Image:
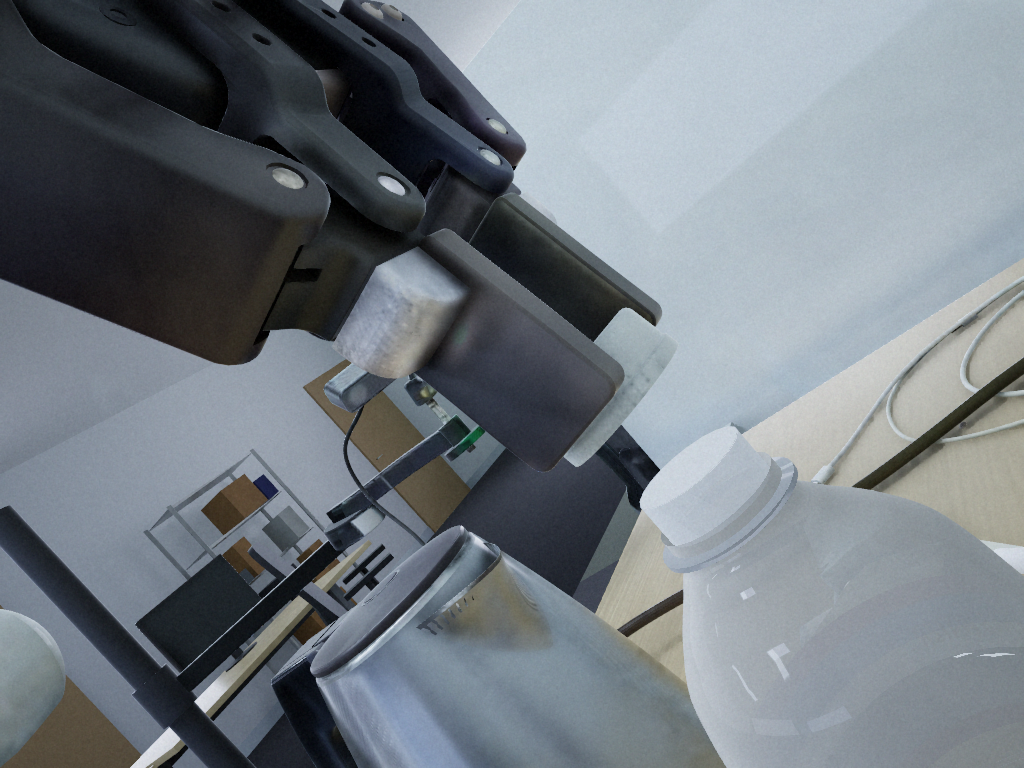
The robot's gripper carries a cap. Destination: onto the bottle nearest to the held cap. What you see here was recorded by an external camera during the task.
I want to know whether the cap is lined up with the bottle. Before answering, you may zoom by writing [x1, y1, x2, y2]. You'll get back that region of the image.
[510, 300, 780, 570]
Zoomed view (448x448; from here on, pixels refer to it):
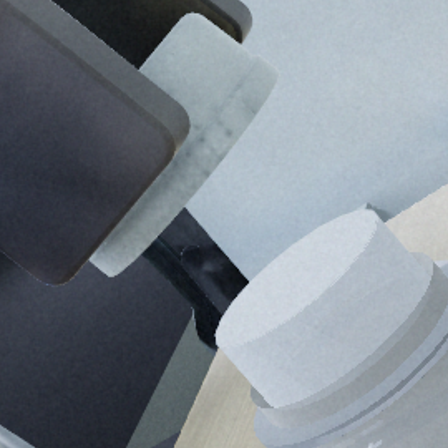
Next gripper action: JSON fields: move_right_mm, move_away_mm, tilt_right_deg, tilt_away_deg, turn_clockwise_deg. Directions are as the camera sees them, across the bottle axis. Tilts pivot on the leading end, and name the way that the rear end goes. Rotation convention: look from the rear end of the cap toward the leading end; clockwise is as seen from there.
{"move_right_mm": 0.8, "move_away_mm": 2.8, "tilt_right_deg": 10, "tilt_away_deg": -4, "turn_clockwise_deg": 0}
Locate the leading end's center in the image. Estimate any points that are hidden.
[194, 174]
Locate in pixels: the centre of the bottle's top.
[293, 276]
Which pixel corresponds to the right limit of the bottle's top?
[373, 209]
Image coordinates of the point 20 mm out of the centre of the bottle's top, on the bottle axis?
[172, 138]
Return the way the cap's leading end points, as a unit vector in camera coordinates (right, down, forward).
[0.77, 0.63, -0.04]
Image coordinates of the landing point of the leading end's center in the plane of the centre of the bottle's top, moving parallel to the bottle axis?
[292, 286]
